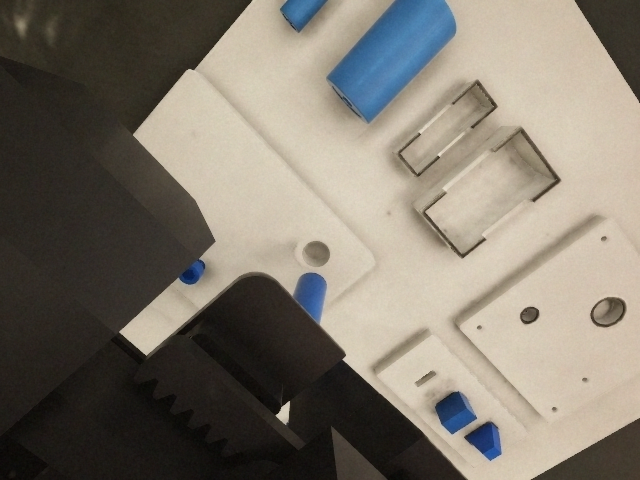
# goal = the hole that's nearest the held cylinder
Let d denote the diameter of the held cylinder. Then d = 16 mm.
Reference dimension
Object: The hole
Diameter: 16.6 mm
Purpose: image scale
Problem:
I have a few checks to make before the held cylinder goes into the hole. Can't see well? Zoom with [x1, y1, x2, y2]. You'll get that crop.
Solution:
[270, 230, 370, 330]
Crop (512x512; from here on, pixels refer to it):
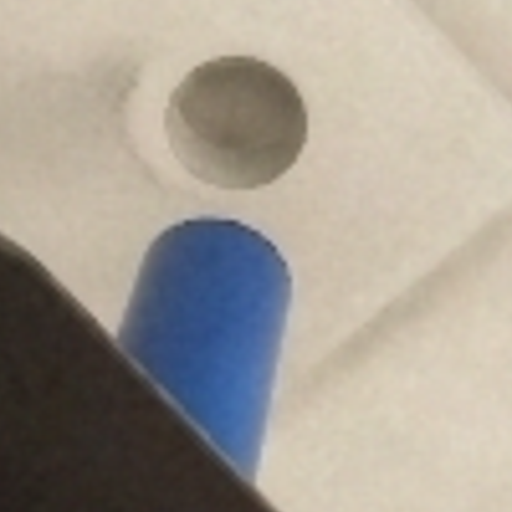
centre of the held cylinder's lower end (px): x=215, y=282
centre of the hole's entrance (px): x=235, y=124
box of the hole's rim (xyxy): [165, 57, 306, 189]
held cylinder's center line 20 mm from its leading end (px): x=185, y=395
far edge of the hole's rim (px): x=228, y=190
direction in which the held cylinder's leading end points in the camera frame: [0.12, -0.40, 0.91]
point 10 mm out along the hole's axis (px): x=232, y=154
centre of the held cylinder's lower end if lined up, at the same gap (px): x=224, y=227
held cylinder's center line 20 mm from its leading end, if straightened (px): x=205, y=375
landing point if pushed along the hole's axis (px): x=228, y=173

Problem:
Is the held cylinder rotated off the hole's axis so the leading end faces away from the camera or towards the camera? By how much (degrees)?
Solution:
towards, 6.7°

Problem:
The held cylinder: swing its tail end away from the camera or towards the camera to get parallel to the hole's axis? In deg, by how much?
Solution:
towards, 6.7°

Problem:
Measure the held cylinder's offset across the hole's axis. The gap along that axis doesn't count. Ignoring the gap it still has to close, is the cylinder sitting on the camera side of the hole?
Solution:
No

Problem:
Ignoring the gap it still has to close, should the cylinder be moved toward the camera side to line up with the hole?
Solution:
Yes
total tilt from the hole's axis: 8.2°
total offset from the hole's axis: 6.3 mm
